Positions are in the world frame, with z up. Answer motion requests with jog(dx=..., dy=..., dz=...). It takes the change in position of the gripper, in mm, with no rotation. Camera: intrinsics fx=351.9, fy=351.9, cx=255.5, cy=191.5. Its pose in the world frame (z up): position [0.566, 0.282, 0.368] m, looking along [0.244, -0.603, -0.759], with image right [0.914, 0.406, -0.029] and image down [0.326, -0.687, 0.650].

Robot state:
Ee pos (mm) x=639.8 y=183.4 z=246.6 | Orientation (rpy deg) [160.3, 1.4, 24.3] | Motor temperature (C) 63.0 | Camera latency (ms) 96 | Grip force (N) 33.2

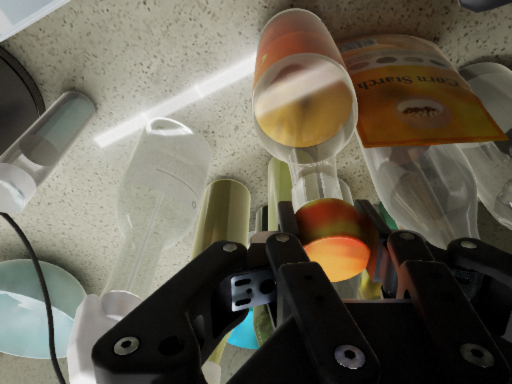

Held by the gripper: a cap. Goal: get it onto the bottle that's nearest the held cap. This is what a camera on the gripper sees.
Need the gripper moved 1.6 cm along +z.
jog(dx=0.0, dy=0.0, dz=16.0)
